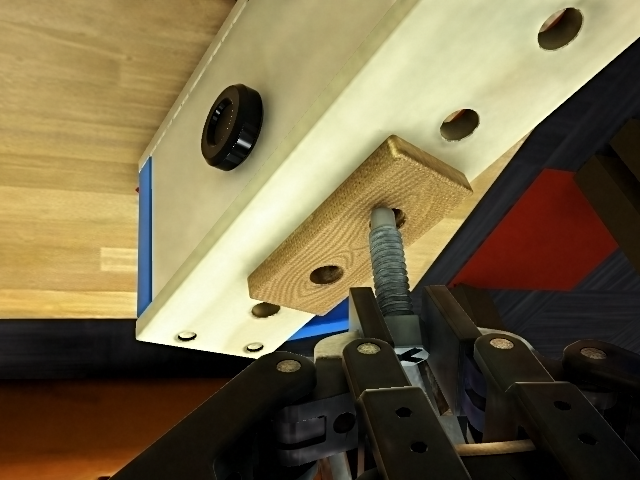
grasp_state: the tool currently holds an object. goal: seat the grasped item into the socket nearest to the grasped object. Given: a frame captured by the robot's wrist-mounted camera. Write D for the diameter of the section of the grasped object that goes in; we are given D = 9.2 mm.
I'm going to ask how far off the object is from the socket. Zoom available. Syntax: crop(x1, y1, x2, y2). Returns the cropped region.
crop(290, 140, 460, 310)
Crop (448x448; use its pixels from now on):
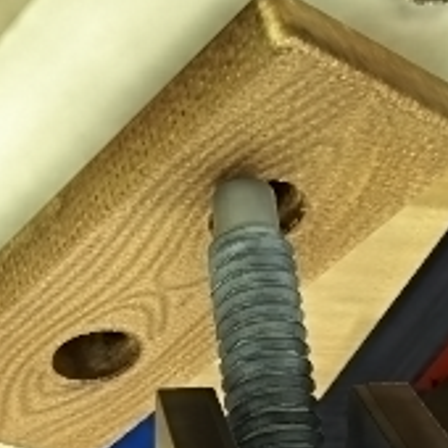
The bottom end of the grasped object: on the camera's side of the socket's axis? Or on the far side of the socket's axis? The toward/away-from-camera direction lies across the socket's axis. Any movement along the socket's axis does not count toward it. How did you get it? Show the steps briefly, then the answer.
Leading end at (241, 193), socket at (257, 214)
Gap along the axis ≈ 2.9 mm
Pushed straight in, it lands at (236, 177)
Its miss has a component of 42.2 px towards the camera
Scale that way ≈ 4.54 px/mm
Offset = 42.2 / 4.54 = 9.3 mm
=> Camera's side
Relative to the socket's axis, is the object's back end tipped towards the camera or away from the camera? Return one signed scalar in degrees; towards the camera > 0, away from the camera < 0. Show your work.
If it were straight, the object would be seen about 52° from end-on
It's seen about 56° from end-on
Its back end leans 56 - 52 = 4° away from the camera, so its leading end points towards the camera
=> -4
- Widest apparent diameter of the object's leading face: 64 px
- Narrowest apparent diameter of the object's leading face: 36 px
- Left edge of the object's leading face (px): (210, 200)
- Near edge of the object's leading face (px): (235, 176)
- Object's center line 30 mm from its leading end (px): (269, 397)
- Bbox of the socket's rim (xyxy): [211, 182, 303, 245]
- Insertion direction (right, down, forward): [-0.19, -0.77, 0.61]
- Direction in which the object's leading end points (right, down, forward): [-0.05, -0.85, 0.53]
